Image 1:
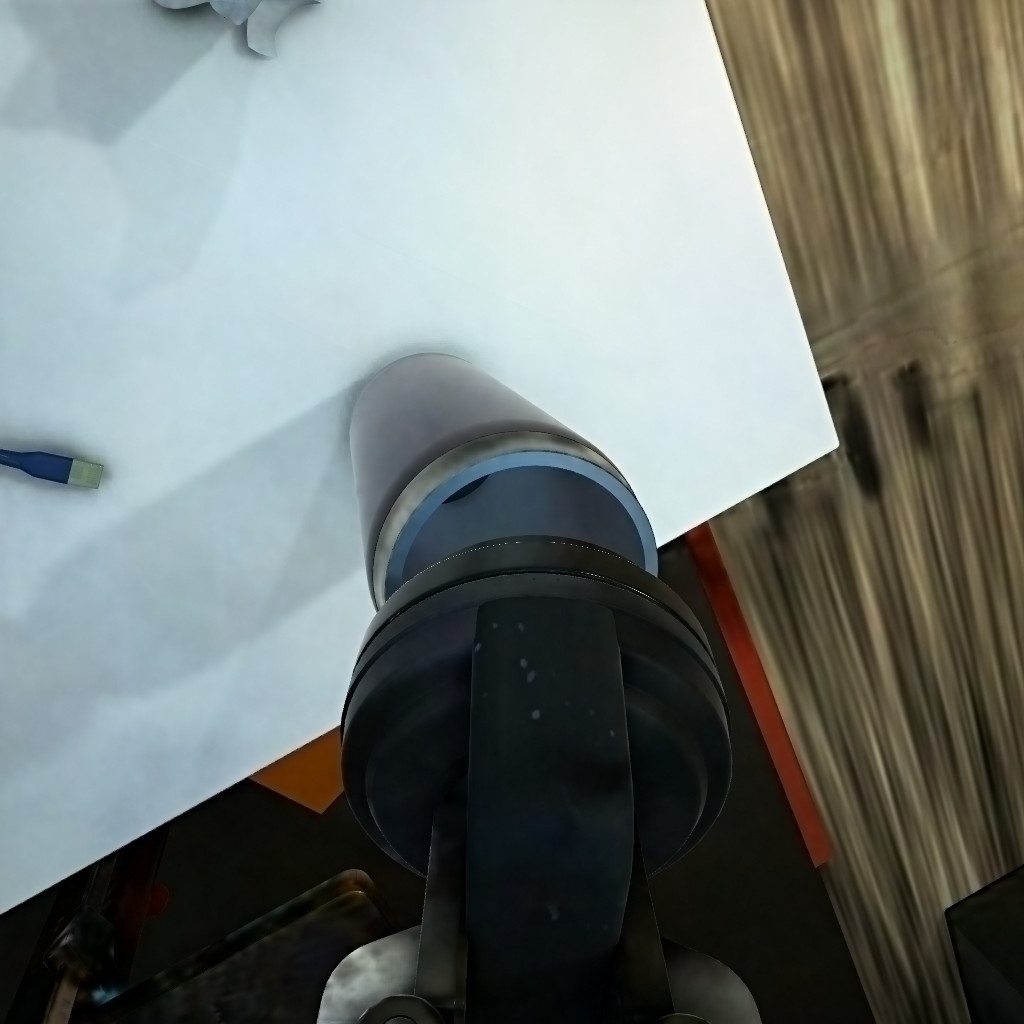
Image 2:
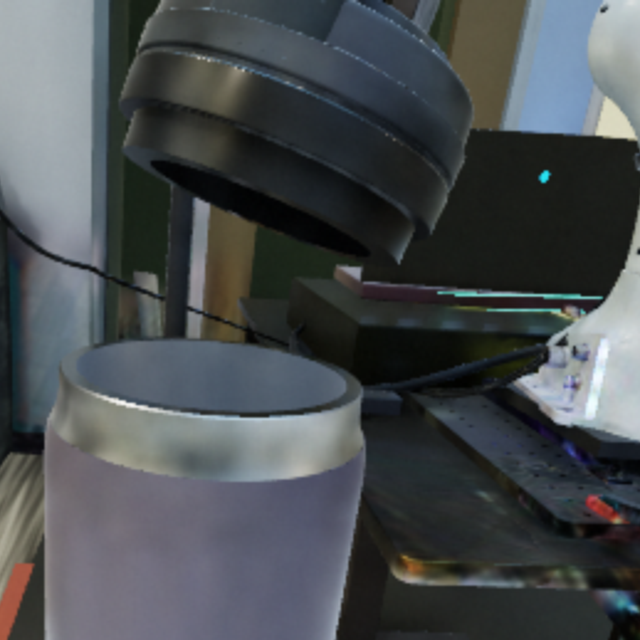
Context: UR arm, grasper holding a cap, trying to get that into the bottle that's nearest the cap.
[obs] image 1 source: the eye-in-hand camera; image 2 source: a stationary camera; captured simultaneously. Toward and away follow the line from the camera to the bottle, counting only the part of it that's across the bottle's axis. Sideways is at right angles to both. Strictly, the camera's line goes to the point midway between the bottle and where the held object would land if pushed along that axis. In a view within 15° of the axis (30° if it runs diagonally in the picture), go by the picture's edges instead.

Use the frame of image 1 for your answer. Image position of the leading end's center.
(533, 665)
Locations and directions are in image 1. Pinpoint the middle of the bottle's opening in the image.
(527, 588)
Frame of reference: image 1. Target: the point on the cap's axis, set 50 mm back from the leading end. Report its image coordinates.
(536, 867)
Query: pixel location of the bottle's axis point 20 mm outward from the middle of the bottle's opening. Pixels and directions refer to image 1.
(546, 619)
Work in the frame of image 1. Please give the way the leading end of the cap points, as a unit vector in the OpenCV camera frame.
[0.01, -0.50, 0.86]
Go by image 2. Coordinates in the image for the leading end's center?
(260, 211)
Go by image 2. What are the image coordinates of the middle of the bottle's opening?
(211, 369)
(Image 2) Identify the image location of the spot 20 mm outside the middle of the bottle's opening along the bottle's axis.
(218, 291)
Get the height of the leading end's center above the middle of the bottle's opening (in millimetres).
39.9 mm
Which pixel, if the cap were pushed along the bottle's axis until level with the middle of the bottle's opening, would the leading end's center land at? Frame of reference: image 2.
(244, 374)
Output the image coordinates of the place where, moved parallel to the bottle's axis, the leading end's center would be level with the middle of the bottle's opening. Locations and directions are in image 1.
(496, 594)
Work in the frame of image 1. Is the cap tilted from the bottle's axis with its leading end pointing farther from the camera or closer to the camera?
Closer
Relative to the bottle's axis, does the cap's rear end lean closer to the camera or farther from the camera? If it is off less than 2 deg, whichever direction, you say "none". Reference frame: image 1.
Farther
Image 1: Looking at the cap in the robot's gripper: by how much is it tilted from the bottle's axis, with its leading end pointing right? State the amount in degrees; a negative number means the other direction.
18
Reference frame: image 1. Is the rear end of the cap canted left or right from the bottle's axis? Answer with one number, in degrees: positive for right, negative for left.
-18
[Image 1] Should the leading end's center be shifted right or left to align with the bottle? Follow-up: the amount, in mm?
Right, 8.1 mm
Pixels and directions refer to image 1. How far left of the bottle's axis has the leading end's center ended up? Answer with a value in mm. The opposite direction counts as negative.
8.1
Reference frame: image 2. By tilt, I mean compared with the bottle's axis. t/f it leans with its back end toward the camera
false
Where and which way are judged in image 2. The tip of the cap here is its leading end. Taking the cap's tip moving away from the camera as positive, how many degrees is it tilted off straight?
-7°
